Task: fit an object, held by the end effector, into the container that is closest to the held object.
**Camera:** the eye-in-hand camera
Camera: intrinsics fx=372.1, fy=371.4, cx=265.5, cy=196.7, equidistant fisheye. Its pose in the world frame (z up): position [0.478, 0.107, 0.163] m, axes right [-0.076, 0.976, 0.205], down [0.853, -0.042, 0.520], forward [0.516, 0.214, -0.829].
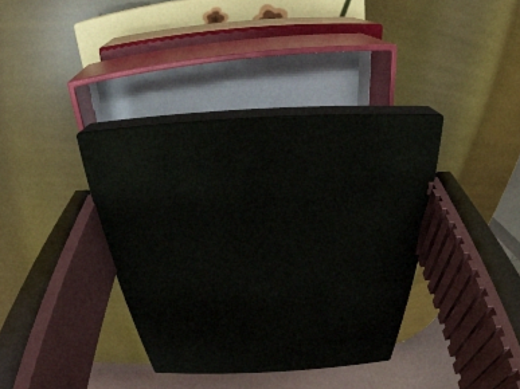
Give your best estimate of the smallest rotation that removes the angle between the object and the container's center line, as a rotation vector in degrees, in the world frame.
[-10, 3, 0]

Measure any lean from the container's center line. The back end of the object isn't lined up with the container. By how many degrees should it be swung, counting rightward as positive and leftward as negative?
+9°

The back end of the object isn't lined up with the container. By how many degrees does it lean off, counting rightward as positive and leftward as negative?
-9°

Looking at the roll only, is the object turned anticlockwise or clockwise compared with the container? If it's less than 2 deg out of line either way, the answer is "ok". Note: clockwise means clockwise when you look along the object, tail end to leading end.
ok
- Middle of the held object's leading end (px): (266, 260)

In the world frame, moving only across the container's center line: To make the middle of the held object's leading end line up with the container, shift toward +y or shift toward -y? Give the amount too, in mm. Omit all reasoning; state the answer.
-y, 1.7 mm

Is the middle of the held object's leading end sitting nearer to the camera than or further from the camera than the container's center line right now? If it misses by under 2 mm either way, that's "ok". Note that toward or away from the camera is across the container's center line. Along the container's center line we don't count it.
Further

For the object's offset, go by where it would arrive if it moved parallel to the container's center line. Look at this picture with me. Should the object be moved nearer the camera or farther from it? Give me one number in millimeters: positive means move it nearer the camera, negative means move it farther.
+7.8 mm
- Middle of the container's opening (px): (252, 207)
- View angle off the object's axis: 38 deg
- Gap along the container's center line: 13.9 mm

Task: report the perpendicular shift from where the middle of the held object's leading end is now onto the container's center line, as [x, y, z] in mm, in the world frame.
[-7.6, -1.7, 0.0]

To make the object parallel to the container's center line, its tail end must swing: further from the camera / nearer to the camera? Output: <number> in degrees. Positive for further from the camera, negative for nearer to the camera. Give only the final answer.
6

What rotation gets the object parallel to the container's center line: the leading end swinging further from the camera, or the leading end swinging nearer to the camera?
Nearer

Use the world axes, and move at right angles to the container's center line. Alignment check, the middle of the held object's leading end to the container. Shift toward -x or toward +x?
-x
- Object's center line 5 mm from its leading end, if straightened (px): (271, 273)
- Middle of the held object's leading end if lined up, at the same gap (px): (262, 237)
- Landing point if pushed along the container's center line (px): (257, 228)
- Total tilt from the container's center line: 11 deg
